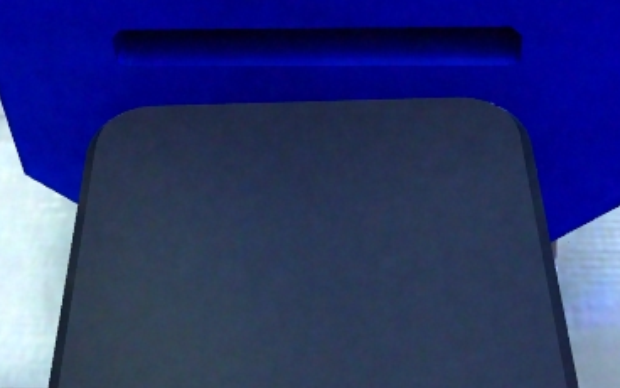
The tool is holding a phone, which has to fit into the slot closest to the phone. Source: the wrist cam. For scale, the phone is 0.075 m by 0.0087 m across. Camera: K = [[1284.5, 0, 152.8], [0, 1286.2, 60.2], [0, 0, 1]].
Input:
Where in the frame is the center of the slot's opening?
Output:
(310, 47)
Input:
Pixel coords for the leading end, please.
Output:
(303, 111)
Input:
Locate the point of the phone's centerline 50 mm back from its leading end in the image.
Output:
(306, 347)
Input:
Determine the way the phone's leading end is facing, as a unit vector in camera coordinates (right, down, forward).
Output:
[0.08, -0.67, 0.74]
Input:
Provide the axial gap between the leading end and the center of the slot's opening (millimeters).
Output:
16.8 mm
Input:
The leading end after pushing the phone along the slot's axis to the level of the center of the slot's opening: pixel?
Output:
(310, 47)
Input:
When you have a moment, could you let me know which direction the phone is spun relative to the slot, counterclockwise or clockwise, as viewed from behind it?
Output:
Clockwise
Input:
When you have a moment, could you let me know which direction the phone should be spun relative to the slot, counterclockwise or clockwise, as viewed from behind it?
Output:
Counterclockwise
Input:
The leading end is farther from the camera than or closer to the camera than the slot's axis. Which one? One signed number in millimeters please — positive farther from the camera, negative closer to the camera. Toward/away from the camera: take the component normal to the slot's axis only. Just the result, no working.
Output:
0.2
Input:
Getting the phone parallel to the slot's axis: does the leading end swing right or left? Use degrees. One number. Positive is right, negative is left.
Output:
5
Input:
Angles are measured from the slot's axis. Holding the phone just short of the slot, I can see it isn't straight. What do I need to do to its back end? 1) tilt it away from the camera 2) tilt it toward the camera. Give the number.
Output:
1
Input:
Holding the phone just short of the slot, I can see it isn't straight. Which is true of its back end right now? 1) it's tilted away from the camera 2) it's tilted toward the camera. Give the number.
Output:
2
